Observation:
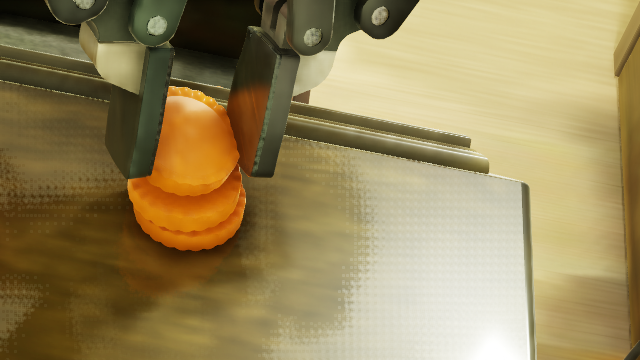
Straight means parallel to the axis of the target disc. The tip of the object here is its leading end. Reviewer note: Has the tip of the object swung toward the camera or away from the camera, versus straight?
The tip has swung 9° away from the camera.
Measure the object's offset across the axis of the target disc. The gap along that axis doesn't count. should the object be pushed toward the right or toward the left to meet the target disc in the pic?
toward the right
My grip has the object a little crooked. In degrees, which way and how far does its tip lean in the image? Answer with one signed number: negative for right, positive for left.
14°
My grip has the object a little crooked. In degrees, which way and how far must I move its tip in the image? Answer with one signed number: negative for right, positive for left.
-14°
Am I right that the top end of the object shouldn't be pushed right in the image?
Yes
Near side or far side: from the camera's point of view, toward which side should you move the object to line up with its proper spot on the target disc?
Near side
